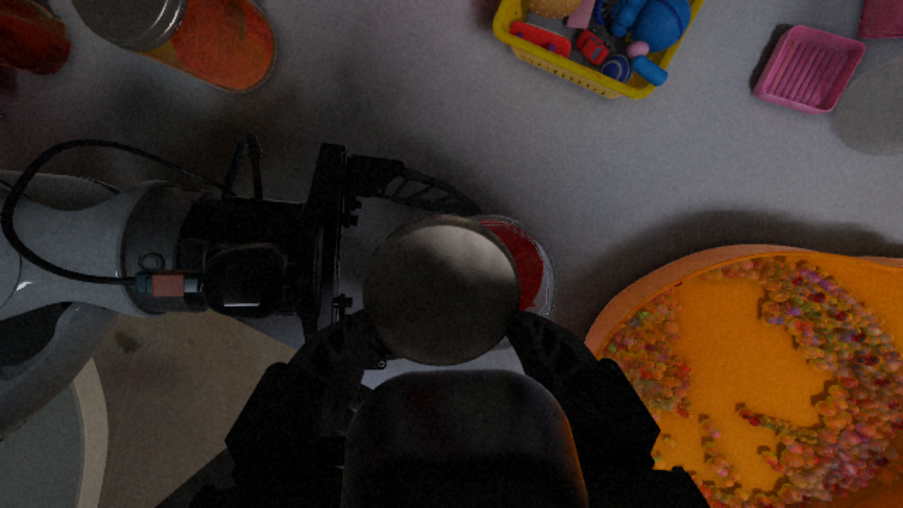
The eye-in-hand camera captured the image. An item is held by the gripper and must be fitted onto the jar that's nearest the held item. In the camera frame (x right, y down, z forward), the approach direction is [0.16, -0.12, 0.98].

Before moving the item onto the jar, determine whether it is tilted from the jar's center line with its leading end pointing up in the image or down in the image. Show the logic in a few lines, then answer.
Leading end at [442, 291]
10 mm back along its center line: [442, 299]
If it were straight, that would be at [438, 295]
The difference has a component of 3.1 px down in the image
At about 1.86 px/mm, that's 3.1 / 1.86 = 1.7 mm
Its tail end leans asin(1.7 / 10) = 10° that way, so its leading end points up in the image
Answer: Up

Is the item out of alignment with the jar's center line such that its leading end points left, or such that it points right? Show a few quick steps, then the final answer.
Leading end at [442, 291]
10 mm back along its center line: [442, 299]
If it were straight, that would be at [438, 295]
The difference has a component of 4.0 px right
At about 1.87 px/mm, that's 4.0 / 1.87 = 2.1 mm
Its tail end leans asin(2.1 / 10) = 12° that way, so its leading end points left
Answer: Left

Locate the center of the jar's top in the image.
[485, 286]

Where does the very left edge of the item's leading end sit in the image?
[364, 295]

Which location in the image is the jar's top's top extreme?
[486, 216]

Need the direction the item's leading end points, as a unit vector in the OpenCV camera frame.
[-0.05, -0.29, 0.96]

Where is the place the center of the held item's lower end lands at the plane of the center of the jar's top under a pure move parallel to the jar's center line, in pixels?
[448, 284]

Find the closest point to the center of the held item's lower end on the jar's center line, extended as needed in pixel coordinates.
[483, 293]
